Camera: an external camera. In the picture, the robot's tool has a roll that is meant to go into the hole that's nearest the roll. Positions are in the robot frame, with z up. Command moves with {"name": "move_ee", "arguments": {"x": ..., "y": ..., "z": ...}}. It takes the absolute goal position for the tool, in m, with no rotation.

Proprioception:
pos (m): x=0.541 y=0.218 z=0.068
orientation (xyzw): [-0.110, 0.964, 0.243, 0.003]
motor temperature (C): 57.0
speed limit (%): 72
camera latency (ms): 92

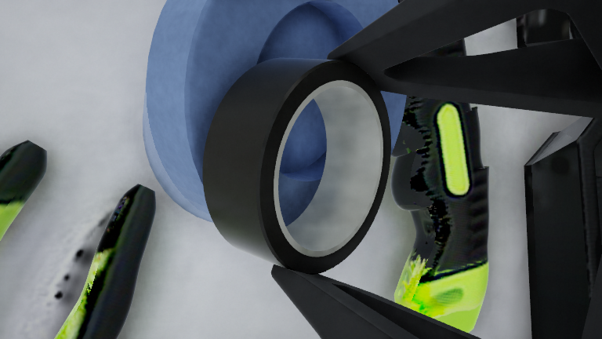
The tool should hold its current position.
{"name": "move_ee", "arguments": {"x": 0.541, "y": 0.218, "z": 0.068}}
